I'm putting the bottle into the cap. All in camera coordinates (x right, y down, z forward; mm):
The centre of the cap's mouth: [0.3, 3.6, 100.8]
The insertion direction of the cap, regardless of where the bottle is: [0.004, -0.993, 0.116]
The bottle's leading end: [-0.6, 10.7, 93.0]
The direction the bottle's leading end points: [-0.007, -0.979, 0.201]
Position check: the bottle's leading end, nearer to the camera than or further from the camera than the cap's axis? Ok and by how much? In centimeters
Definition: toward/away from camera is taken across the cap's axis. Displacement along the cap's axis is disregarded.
Nearer, 0.70 cm

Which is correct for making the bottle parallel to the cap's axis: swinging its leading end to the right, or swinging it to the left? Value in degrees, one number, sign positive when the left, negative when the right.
-1

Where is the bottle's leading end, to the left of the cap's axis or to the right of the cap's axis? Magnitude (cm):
Left, 0.09 cm

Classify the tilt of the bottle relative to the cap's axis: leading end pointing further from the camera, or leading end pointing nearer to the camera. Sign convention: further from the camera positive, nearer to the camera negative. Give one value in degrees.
5
